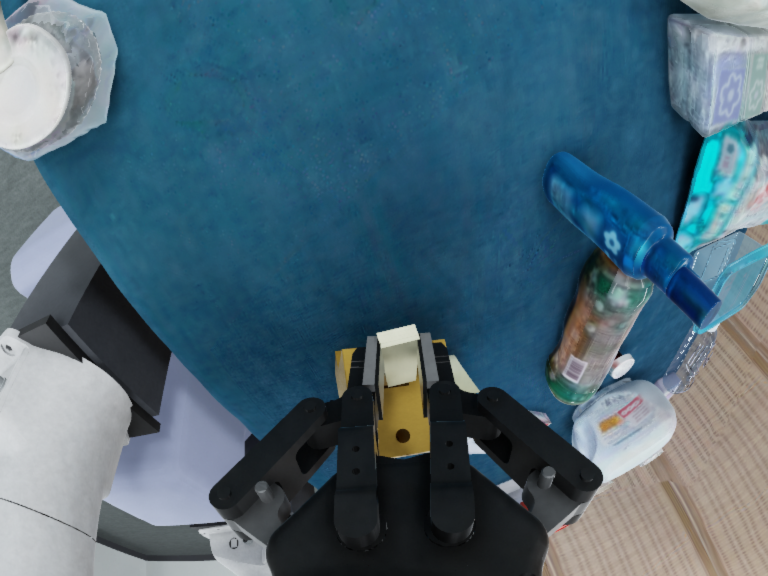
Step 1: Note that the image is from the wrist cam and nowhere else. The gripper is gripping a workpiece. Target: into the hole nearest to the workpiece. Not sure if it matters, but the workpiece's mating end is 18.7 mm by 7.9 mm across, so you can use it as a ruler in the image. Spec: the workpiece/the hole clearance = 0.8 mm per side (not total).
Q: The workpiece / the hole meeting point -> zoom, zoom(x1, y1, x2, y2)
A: zoom(360, 320, 460, 420)
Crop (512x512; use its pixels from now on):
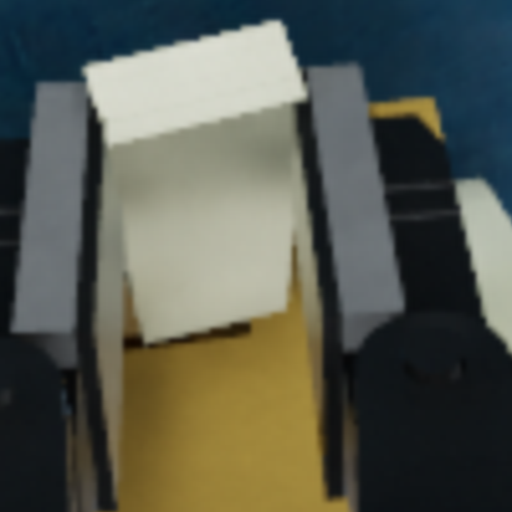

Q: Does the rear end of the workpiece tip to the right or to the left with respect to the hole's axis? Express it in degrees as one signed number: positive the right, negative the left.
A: -13

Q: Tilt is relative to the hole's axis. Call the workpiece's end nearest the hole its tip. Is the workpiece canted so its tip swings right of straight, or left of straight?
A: Right

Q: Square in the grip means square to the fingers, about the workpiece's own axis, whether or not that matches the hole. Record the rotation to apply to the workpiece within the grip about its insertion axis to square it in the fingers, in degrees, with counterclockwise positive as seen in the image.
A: -11°

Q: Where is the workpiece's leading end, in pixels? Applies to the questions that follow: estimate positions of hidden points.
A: (207, 298)

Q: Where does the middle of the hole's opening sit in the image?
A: (171, 309)

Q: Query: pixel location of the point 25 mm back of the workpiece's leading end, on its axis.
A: (204, 242)

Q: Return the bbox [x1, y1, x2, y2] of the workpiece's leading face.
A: [129, 252, 286, 344]

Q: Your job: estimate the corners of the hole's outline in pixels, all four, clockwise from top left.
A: (89, 283), (239, 266), (252, 334), (100, 353)

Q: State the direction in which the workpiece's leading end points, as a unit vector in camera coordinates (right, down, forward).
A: [0.06, 0.48, 0.87]

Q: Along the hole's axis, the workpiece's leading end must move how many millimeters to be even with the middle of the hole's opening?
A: 5.4 mm

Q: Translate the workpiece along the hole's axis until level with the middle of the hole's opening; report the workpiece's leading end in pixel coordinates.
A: (199, 308)
